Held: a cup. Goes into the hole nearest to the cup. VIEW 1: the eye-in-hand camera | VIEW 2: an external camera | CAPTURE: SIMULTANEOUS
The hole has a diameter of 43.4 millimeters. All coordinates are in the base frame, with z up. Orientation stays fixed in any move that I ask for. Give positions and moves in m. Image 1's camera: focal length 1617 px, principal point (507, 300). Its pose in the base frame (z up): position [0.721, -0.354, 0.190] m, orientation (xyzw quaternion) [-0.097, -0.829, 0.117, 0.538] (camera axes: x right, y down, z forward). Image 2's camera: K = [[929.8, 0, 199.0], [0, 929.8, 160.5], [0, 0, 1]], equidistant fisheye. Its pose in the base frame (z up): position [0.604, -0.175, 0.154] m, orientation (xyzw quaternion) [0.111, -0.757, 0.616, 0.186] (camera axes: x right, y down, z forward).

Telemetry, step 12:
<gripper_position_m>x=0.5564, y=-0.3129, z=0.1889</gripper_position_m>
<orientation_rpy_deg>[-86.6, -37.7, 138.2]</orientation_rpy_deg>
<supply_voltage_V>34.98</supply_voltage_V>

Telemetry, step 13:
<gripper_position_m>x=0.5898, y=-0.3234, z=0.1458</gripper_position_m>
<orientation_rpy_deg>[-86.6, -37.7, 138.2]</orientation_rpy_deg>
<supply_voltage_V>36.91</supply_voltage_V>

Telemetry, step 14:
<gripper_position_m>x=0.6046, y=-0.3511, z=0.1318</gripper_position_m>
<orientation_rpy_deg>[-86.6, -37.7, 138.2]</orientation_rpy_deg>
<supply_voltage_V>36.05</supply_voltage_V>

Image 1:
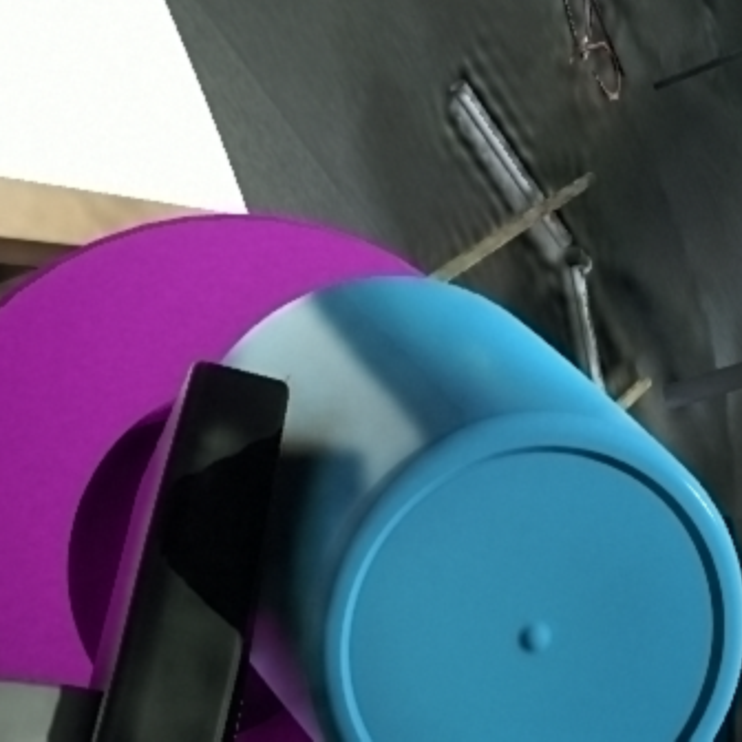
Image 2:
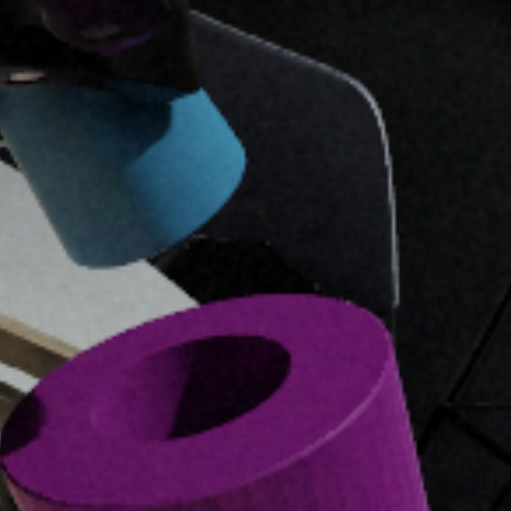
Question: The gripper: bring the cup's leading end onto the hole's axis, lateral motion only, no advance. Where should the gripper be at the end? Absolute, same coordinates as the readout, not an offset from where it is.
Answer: x=0.6078, y=-0.3468, z=0.1290
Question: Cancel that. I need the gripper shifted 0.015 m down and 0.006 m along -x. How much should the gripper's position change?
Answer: x=-0.0060, y=0.0000, z=-0.0150
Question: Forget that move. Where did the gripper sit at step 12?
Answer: x=0.5564, y=-0.3129, z=0.1889
